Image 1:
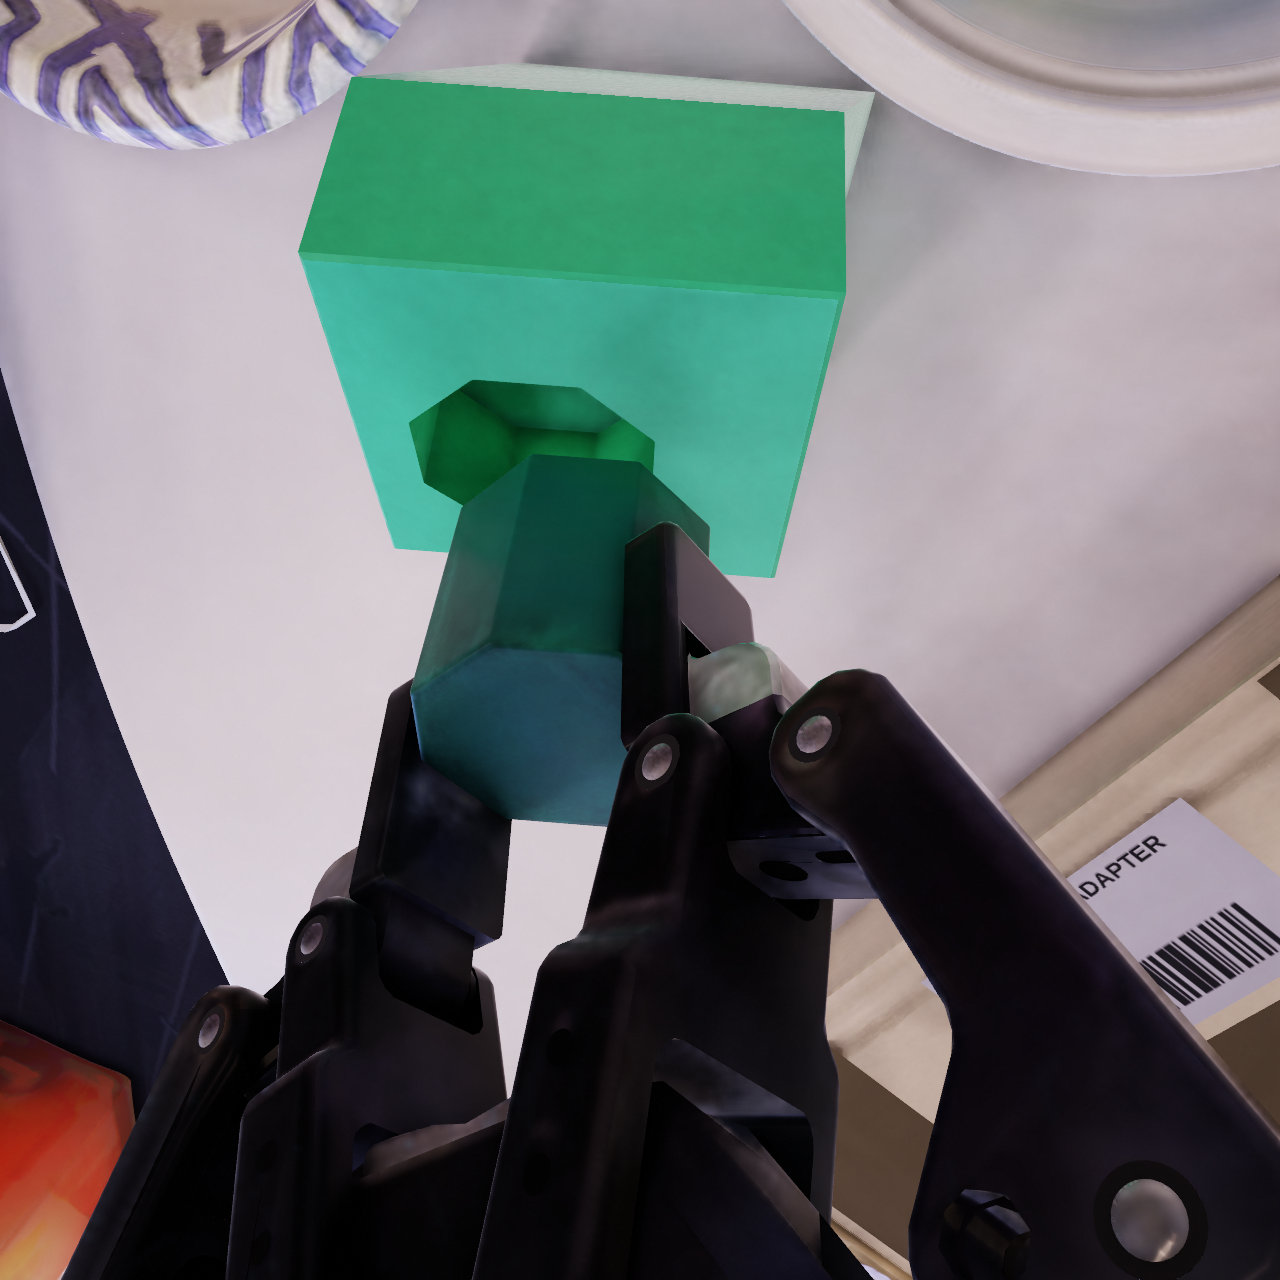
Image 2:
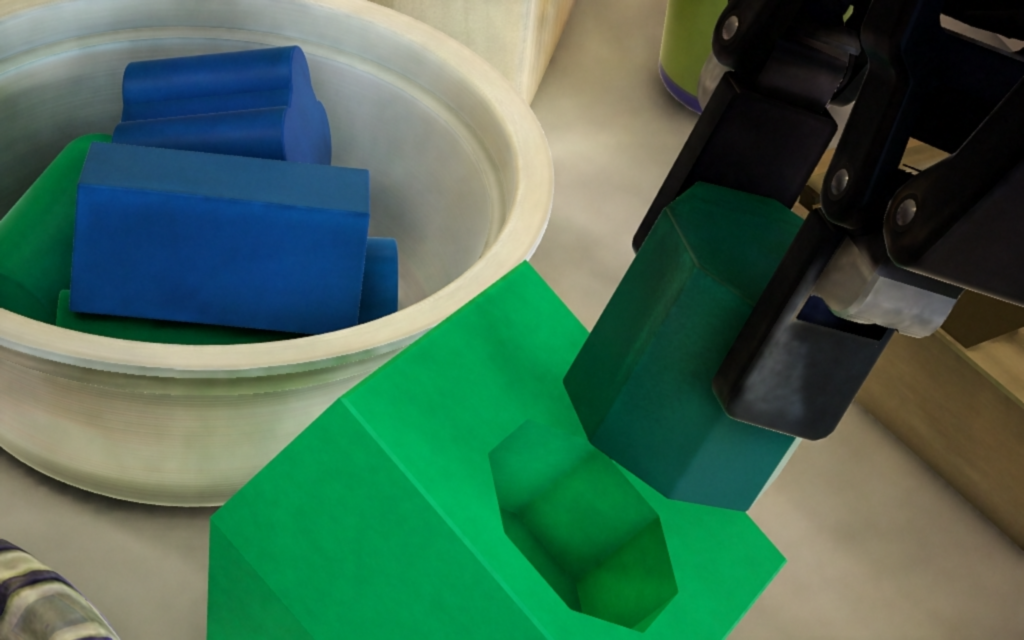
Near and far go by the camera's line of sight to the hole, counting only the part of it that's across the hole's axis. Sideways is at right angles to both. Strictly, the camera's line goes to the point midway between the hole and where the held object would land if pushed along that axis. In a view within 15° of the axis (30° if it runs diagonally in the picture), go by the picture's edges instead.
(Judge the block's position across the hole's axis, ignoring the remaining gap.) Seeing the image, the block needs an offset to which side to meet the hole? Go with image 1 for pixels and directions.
The left
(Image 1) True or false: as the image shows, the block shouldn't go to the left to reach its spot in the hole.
False
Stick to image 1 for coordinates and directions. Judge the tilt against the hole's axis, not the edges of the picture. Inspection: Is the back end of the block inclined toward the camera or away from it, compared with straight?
The back end is inclined 16° toward the camera.
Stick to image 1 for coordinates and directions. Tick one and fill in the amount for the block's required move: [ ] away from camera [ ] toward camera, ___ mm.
Away from camera, 3.8 mm
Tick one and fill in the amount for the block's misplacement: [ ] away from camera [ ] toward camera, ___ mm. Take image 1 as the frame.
Toward camera, 3.8 mm
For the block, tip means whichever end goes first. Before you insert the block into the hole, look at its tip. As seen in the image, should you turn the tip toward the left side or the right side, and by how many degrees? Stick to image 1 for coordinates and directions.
The left side, 2 degrees
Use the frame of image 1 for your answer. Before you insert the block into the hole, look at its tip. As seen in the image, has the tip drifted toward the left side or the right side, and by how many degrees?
The right side, 2 degrees
